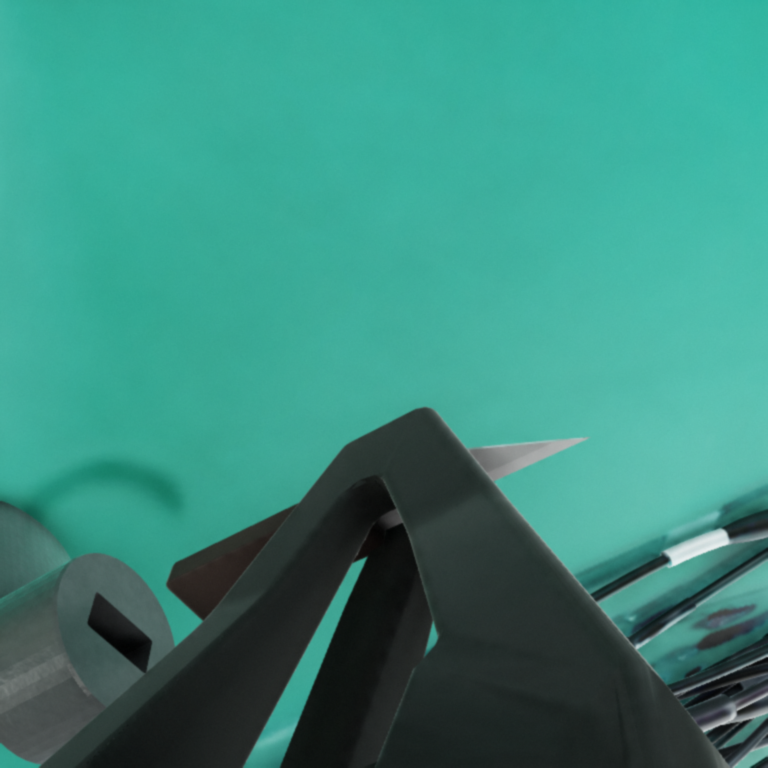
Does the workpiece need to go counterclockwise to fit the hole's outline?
Yes
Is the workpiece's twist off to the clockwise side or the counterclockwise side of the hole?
clockwise
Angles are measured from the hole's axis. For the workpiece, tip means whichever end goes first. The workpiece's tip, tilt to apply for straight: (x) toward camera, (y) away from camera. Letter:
x
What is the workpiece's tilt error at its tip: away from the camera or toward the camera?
The tip is off by 8° away from the camera.
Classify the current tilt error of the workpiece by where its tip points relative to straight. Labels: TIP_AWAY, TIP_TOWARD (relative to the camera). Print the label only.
TIP_AWAY
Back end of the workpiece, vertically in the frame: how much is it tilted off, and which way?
2°, down
